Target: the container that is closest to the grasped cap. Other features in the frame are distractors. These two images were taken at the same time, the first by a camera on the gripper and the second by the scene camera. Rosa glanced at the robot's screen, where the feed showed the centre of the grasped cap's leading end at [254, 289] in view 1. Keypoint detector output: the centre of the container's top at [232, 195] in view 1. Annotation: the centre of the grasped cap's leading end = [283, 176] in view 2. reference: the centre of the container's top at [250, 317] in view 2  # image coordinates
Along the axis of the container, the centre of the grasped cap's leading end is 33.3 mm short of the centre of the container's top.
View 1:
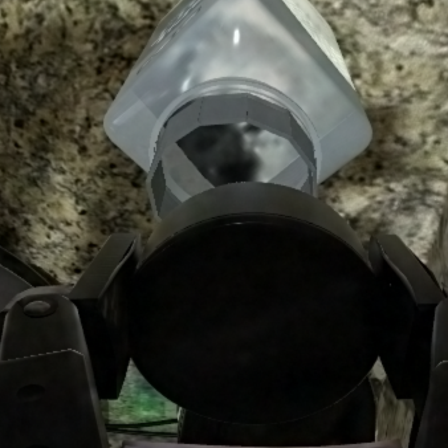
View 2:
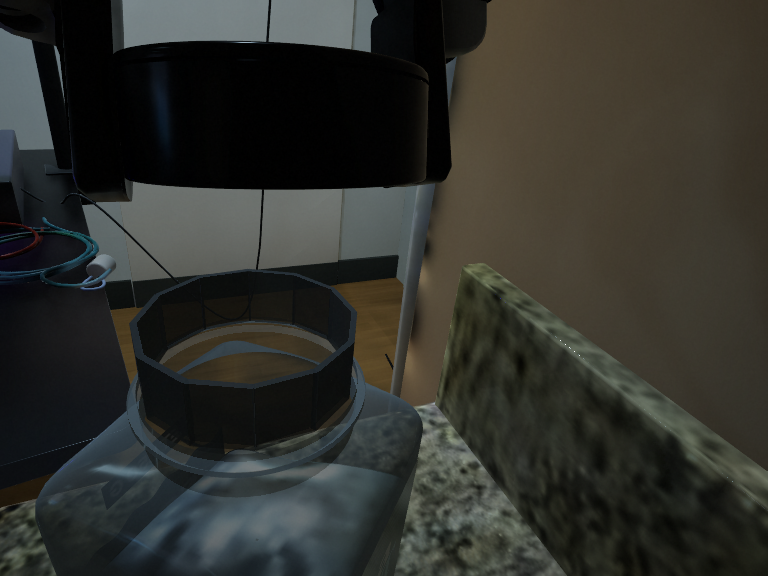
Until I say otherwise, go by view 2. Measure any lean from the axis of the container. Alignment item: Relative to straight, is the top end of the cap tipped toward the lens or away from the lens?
The top end is tipped 12° away from the lens.
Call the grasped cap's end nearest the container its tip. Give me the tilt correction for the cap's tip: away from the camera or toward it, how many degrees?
Away from the camera, 12°
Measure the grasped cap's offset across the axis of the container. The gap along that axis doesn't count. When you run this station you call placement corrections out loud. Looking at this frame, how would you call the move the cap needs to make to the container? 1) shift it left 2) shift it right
1
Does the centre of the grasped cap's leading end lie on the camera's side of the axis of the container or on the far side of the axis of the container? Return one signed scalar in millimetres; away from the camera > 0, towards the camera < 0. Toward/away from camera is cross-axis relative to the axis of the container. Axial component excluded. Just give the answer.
-1.9
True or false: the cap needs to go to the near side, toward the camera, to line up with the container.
False
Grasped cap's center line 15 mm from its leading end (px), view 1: [255, 329]
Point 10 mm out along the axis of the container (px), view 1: [231, 217]
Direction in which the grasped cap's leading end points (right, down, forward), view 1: [0.01, -0.35, 0.94]
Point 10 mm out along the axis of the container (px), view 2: [249, 278]
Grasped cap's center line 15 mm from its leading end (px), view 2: [280, 94]
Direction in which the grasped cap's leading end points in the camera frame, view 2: [-0.02, 0.96, 0.29]
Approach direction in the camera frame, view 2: [-0.10, 0.88, 0.47]
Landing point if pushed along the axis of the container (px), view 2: [283, 321]
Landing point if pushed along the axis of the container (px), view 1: [255, 205]
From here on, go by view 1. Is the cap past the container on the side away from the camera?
Yes
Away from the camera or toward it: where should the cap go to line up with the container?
Toward it
